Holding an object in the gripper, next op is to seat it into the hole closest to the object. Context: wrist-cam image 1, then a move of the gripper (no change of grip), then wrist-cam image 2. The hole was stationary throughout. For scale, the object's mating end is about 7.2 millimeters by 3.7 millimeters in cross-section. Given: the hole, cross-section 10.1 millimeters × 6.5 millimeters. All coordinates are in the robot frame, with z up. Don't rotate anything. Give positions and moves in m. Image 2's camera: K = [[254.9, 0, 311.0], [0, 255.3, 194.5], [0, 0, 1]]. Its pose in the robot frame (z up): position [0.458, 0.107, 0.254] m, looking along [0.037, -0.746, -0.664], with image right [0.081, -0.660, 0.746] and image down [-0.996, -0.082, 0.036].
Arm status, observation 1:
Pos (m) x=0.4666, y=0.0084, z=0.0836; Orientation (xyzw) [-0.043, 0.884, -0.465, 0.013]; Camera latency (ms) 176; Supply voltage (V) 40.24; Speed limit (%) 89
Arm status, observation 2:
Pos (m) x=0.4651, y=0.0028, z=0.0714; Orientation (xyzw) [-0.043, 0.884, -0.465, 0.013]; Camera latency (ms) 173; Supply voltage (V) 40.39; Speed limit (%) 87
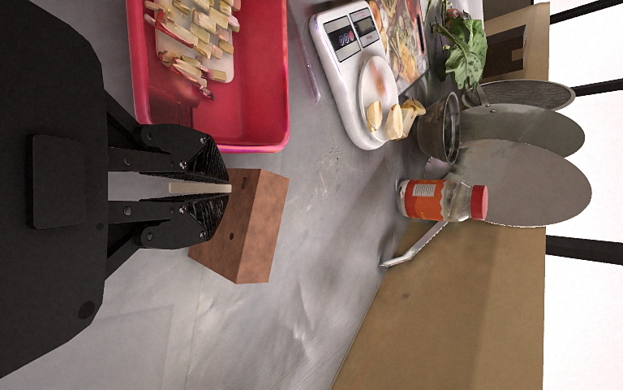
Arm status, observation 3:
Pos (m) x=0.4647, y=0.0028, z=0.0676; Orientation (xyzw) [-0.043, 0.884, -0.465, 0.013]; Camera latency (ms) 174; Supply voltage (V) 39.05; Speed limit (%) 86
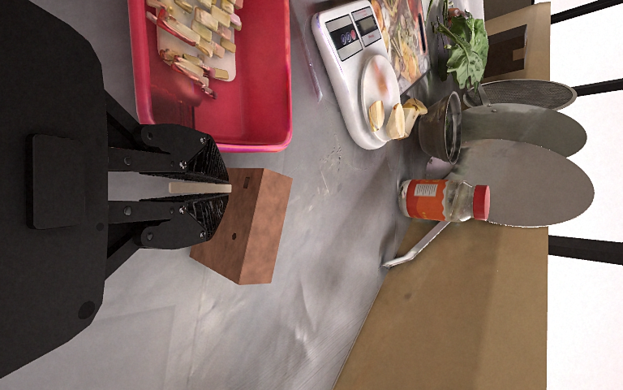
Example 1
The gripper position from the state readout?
x=0.4647, y=0.0028, z=0.0676
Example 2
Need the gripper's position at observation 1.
x=0.4666, y=0.0084, z=0.0836
